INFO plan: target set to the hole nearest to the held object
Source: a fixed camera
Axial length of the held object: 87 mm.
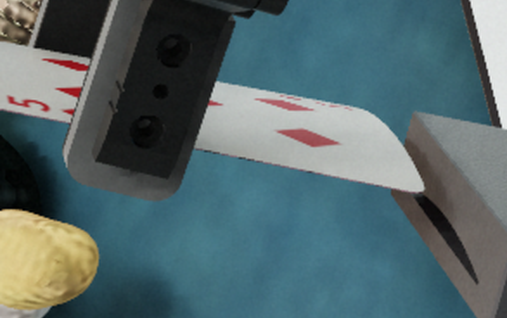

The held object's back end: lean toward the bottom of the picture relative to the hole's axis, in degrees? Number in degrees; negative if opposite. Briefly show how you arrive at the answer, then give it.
Leading end at (395, 144)
50 mm back along its center line: (157, 98)
If it were straight, that would be at (156, 98)
The difference has a component of 0.2 px toward the bottom of the picture
At about 5.08 px/mm, that's 0.2 / 5.08 = 0.0 mm
Its back end leans asin(0.0 / 50) = 0° that way
Answer: 0

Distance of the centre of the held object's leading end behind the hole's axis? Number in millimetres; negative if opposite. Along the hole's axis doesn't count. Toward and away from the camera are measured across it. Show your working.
Leading end at (395, 144), hole at (443, 226)
Gap along the axis ≈ 6.9 mm
Pushed straight in, it lands at (427, 150)
Its miss has a component of 29.8 px away from the viewer
Scale that way ≈ 1.54 px/mm
Offset = 29.8 / 1.54 = 19.4 mm
Answer: 19.4

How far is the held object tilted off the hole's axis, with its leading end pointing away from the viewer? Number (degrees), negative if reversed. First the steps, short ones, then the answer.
Leading end at (395, 144)
50 mm back along its center line: (157, 98)
If it were straight, that would be at (156, 98)
The difference has a component of 0.5 px toward the viewer
At about 1.07 px/mm, that's 0.5 / 1.07 = 0.5 mm
Its back end leans asin(0.5 / 50) = 1° that way, so its leading end points away from the viewer
Answer: 1

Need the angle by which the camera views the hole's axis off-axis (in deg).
72
